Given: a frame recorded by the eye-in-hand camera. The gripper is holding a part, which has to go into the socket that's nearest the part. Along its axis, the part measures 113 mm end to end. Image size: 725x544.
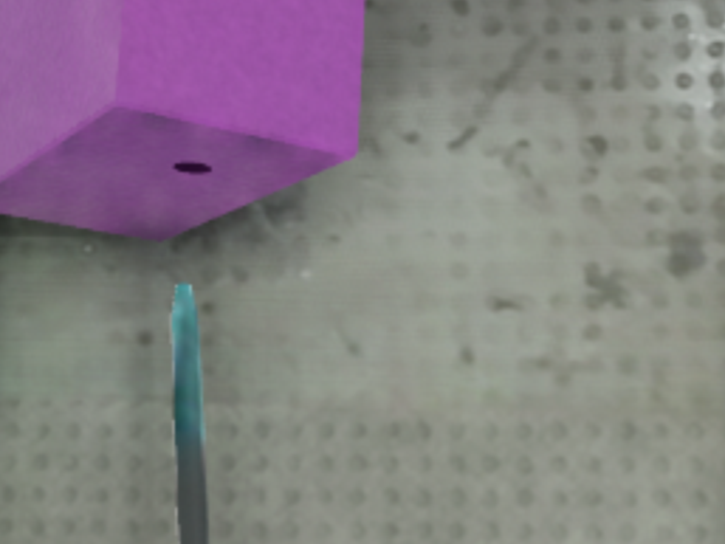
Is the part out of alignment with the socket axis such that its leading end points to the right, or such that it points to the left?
Left

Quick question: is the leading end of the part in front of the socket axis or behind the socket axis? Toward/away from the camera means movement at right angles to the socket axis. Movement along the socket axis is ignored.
Behind

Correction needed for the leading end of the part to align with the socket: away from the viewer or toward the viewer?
Toward

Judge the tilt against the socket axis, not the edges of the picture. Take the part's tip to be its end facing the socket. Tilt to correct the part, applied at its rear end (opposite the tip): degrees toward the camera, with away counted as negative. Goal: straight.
-6.4°

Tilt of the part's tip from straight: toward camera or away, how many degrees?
Away, 6.4°

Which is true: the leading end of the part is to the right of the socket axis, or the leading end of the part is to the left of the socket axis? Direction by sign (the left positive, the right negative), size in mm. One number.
0.1
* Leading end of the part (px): (183, 285)
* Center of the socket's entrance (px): (192, 168)
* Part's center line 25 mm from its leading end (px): (191, 481)
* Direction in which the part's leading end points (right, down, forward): [-0.07, -0.95, 0.32]
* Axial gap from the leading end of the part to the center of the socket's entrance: 13.1 mm
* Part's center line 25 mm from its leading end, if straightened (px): (168, 484)
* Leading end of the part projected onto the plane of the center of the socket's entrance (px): (190, 185)
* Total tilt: 8.8°
